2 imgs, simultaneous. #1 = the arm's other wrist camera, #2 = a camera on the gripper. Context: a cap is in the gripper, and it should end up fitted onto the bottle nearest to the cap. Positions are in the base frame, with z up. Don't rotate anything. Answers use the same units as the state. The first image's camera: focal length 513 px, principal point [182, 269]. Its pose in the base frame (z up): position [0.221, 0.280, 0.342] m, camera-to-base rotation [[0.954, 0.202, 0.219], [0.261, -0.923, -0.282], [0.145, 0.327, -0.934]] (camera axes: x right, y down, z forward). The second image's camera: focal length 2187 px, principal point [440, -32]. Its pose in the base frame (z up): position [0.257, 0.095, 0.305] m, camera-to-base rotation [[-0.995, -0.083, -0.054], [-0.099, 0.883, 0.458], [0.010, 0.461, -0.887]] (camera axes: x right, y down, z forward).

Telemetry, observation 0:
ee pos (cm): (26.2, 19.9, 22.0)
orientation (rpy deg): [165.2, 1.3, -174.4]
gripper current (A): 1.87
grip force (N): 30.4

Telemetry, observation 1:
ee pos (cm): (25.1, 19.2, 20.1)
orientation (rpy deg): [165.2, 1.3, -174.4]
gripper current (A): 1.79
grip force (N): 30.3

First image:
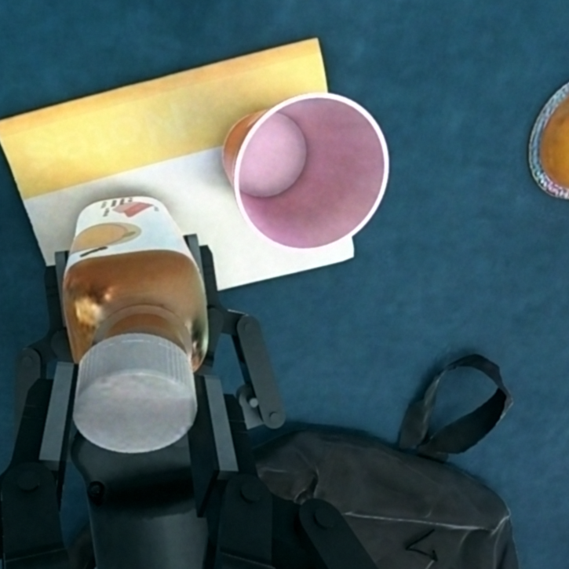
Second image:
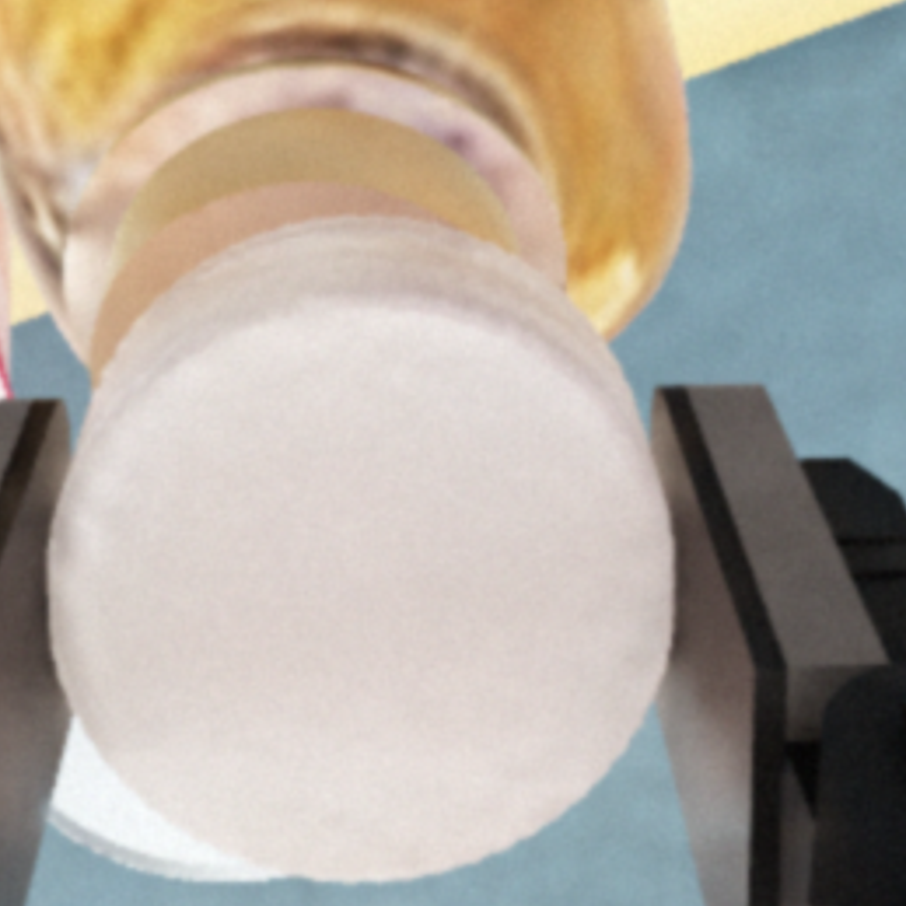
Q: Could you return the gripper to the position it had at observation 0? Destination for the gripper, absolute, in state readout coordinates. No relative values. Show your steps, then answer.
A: Now at (25.1, 19.2, 20.1)
Move by (1.1, 0.7, 1.9)
x: 25.1 + 1.1 = 26.2
y: 19.2 + 0.7 = 19.9
z: 20.1 + 1.9 = 22.0
Answer: (26.2, 19.9, 22.0)
